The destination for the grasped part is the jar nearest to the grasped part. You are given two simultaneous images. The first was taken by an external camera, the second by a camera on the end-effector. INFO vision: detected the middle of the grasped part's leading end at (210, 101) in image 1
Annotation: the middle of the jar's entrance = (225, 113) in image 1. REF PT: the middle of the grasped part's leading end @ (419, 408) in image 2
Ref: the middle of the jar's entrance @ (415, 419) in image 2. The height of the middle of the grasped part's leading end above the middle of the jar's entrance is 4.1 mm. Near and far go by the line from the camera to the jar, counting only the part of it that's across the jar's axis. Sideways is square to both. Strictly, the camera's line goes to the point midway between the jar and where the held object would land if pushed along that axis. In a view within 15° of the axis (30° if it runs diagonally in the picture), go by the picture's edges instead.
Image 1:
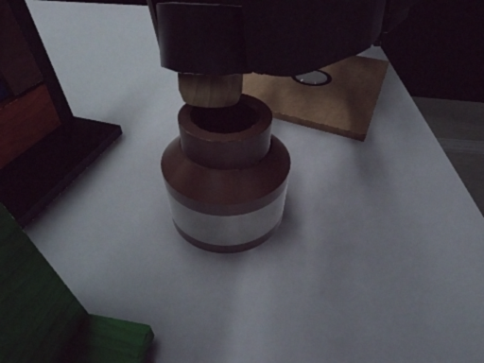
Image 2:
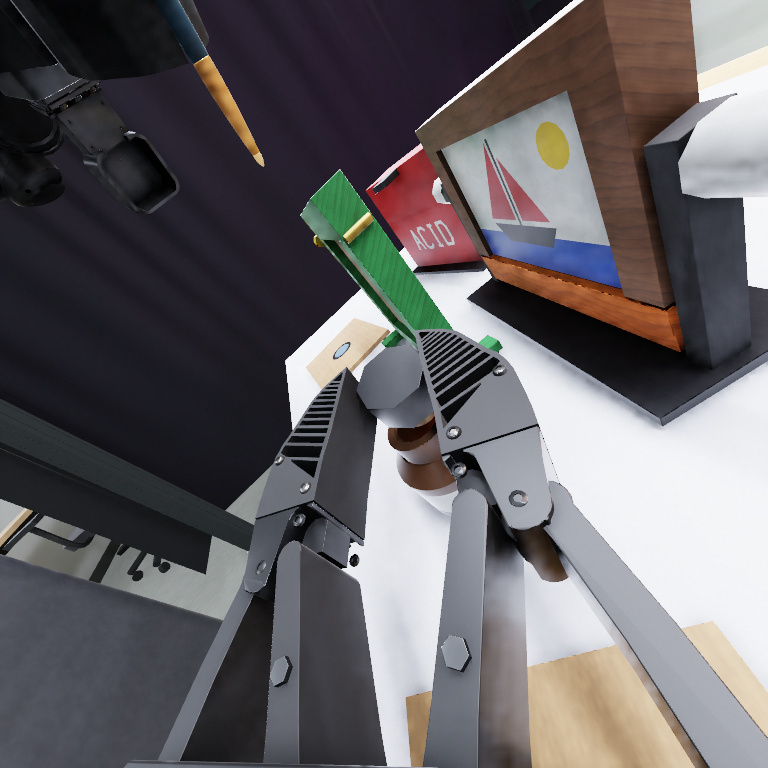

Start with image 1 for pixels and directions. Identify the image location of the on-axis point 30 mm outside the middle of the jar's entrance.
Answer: (223, 22)
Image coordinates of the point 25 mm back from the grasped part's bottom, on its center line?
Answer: (210, 20)
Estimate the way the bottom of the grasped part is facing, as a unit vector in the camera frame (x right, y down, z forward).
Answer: [-0.05, 0.88, 0.47]
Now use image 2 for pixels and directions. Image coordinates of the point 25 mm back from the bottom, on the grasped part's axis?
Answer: (393, 380)
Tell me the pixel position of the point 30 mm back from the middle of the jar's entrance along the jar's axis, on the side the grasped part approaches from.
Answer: (376, 380)
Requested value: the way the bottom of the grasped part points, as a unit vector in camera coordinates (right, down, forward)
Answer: [0.50, 0.50, 0.70]
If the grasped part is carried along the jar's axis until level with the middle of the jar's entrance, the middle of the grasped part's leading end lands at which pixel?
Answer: (424, 413)
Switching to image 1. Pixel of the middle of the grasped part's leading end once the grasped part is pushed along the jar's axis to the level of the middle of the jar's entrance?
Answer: (211, 111)
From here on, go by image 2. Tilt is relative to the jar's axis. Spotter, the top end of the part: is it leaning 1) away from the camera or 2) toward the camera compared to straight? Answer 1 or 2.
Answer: 2
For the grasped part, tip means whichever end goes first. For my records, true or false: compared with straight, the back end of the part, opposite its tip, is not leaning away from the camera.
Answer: True
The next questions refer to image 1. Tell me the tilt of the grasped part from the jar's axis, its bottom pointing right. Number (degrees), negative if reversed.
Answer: -2.8
